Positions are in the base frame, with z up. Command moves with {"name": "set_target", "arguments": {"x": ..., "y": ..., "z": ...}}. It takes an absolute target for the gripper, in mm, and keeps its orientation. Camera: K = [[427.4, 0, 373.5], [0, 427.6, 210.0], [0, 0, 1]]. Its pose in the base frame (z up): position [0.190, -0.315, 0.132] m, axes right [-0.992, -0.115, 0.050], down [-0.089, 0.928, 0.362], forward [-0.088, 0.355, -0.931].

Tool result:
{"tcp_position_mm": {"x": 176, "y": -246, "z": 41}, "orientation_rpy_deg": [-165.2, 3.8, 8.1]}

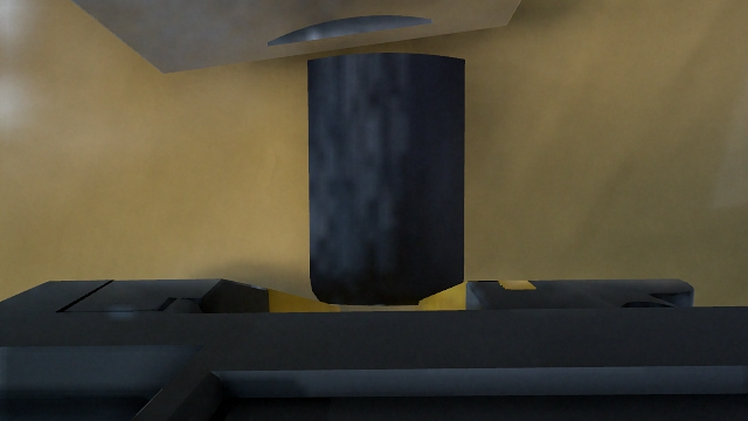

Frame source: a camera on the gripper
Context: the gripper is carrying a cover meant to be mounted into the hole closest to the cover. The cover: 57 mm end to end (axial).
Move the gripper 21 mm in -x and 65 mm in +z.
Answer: {"name": "set_target", "arguments": {"x": 155, "y": -246, "z": 106}}
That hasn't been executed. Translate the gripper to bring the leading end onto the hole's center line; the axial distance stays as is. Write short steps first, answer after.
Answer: Now at {"x": 176, "y": -246, "z": 41}
Move by {"x": 8, "y": 0, "z": 5}
x: 176 + 8 = 184
y: -246 + 0 = -246
z: 41 + 5 = 46
Answer: {"name": "set_target", "arguments": {"x": 184, "y": -246, "z": 46}}
